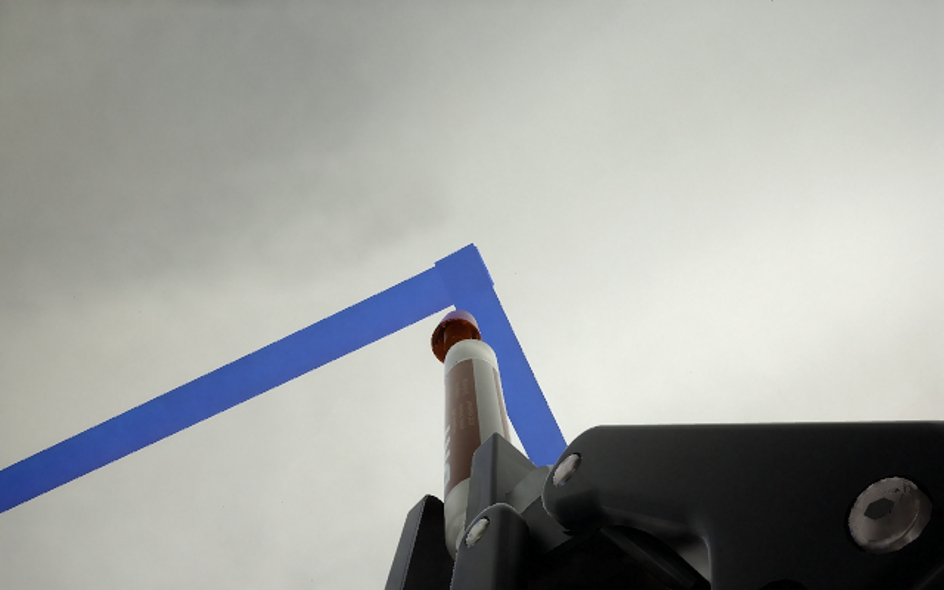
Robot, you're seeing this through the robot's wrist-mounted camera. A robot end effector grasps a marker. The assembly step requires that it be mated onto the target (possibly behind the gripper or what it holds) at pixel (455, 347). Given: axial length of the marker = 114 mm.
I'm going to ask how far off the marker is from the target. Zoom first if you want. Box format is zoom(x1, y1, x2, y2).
zoom(410, 300, 560, 450)
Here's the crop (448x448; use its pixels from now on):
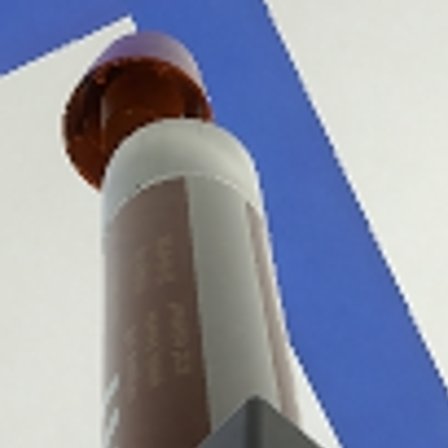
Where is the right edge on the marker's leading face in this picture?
(257, 197)
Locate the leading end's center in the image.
(180, 189)
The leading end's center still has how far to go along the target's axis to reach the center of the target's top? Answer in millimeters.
17 mm
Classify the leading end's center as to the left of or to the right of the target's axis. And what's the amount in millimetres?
6 mm right
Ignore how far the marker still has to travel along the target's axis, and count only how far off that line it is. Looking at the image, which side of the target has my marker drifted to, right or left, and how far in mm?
Right, 6 mm
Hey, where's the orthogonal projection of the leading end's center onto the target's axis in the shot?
(128, 186)
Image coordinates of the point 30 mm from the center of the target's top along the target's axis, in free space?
(121, 224)
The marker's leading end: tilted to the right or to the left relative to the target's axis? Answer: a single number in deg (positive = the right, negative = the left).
-4
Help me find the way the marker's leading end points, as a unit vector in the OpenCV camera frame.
[-0.04, -0.29, 0.96]
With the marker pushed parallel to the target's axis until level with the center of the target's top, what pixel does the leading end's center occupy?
(184, 145)
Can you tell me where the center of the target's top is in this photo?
(136, 142)
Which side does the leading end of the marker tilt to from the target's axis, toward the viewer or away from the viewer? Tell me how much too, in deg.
4° toward
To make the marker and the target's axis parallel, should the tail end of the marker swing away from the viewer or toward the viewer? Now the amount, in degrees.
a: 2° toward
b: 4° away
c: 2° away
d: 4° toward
d
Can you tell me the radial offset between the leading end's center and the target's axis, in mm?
6
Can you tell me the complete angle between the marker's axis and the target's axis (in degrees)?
6
